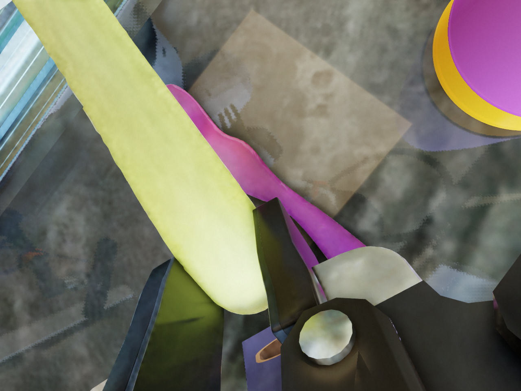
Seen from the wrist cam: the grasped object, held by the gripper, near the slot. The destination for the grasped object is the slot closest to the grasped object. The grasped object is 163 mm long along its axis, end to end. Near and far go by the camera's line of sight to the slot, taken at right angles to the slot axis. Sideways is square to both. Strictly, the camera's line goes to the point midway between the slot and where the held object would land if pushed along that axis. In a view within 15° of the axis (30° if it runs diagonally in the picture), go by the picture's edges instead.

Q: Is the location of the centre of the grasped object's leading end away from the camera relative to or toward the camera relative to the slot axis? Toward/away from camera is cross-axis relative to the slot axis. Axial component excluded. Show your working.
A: Leading end at [268, 306], slot at [293, 337]
Gap along the axis ≈ 18.3 mm
Pushed straight in, it lands at [298, 346]
Its miss has a component of 9.6 px toward the camera
Scale that way ≈ 2.72 px/mm
Offset = 9.6 / 2.72 = 3.5 mm
Final answer: toward
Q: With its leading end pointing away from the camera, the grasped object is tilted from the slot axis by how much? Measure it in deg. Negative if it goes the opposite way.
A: -1
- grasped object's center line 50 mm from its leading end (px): [153, 147]
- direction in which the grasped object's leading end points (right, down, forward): [0.49, 0.79, 0.36]
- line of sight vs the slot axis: 43 degrees
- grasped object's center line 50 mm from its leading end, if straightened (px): [153, 148]
